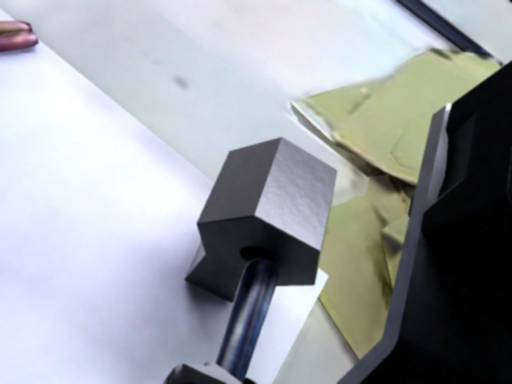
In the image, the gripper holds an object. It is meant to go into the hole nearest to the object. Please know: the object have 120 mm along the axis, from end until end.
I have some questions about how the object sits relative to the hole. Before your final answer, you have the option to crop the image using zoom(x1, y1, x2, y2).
zoom(160, 194, 350, 384)
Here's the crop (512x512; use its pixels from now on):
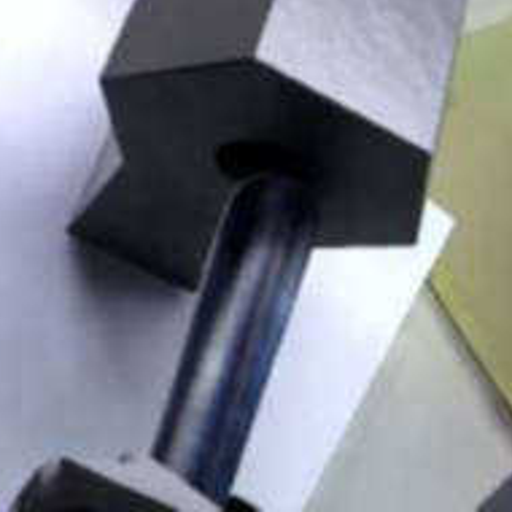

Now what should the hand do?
Shift the object 4 mm to the left and 4 mm nearer to the camera. Then slide it straight in.
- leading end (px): (280, 193)
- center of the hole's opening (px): (262, 168)
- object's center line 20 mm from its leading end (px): (244, 301)
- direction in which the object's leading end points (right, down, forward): [0.29, -0.75, 0.60]
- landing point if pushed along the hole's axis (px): (282, 186)
